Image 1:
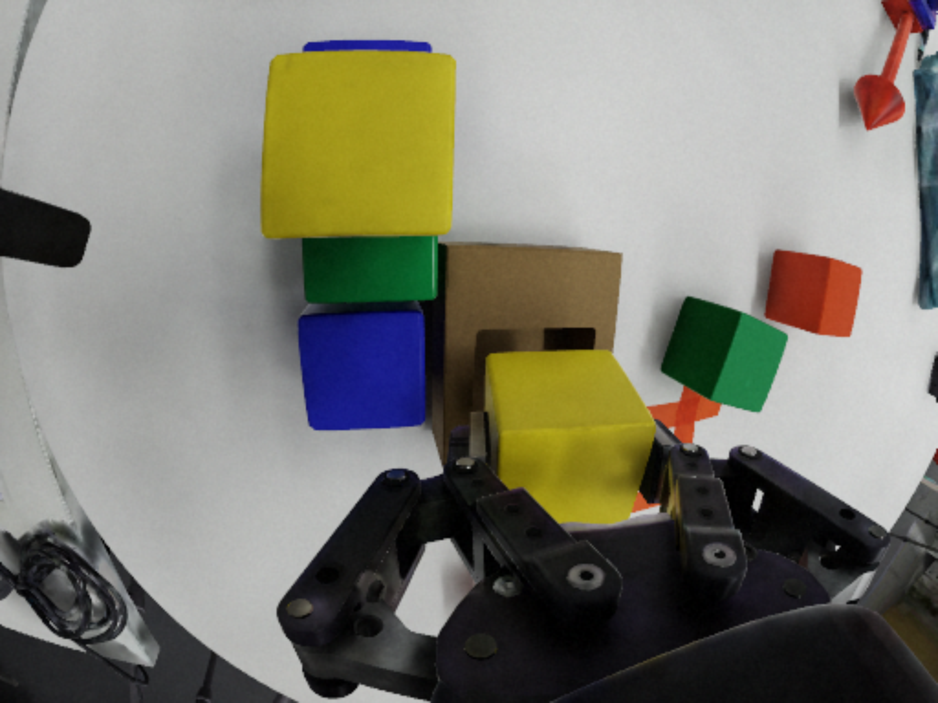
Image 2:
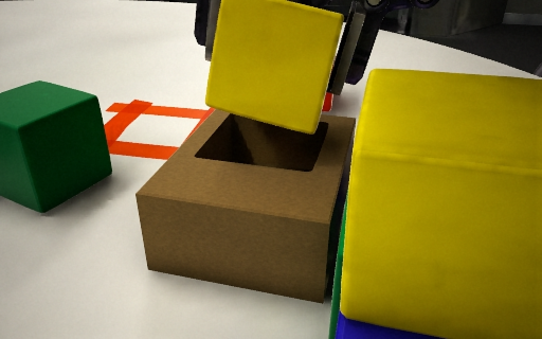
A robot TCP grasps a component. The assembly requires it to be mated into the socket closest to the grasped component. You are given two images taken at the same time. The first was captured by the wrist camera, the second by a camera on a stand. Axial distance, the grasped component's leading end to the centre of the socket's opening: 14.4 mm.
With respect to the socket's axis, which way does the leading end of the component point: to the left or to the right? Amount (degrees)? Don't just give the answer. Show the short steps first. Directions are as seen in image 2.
Leading end at (267, 110)
50 mm back along its center line: (293, 2)
If it were straight, that would be at (267, 0)
The difference has a component of 26.2 px to the right
At about 2.32 px/mm, that's 26.2 / 2.32 = 11.3 mm
Its rear end leans asin(11.3 / 50) = 13° that way, so its leading end points to the left
So: left, 13 degrees
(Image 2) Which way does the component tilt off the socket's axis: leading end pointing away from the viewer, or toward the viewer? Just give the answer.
toward
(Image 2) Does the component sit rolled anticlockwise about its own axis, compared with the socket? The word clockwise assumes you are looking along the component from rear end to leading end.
yes
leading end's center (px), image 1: (545, 402)
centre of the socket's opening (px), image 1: (534, 388)
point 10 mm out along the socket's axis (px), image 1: (542, 396)
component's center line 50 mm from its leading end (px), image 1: (568, 490)
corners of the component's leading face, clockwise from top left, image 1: (484, 350), (611, 347), (594, 445), (484, 449)
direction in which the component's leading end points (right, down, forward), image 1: [-0.01, -0.47, 0.88]
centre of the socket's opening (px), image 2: (266, 138)
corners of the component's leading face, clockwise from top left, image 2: (202, 106), (230, 89), (321, 114), (314, 137)
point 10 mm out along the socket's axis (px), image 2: (266, 119)
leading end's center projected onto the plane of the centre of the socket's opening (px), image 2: (267, 138)
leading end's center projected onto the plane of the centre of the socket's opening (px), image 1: (533, 389)
